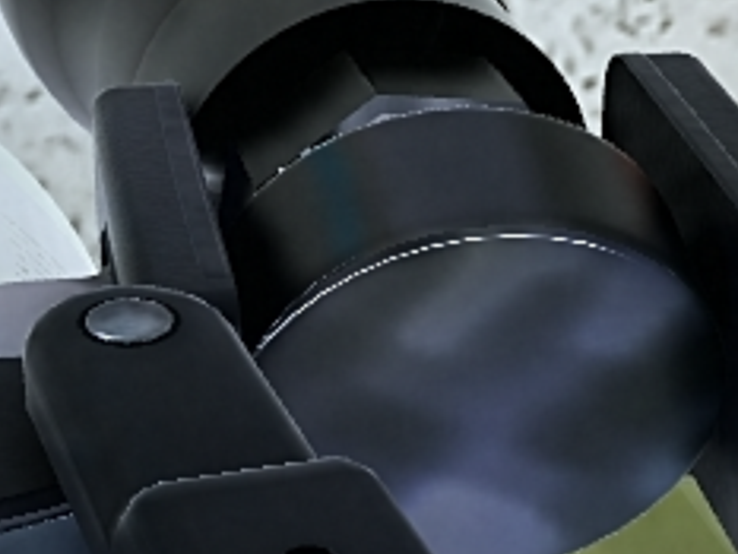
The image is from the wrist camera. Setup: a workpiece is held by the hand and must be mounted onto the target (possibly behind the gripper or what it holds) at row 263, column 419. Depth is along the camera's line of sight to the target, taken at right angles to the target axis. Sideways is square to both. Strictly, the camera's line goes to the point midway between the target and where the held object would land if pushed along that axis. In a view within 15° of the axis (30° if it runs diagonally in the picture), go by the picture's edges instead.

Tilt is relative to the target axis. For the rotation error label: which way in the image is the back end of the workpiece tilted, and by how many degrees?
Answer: Left, 11°
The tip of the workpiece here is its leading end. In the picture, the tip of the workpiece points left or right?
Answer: right
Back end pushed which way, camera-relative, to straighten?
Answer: Toward the camera.
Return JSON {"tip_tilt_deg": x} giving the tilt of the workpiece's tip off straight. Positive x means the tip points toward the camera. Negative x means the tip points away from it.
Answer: {"tip_tilt_deg": 10}
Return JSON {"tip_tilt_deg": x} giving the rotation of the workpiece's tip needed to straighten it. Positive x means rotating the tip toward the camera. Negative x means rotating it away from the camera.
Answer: {"tip_tilt_deg": -10}
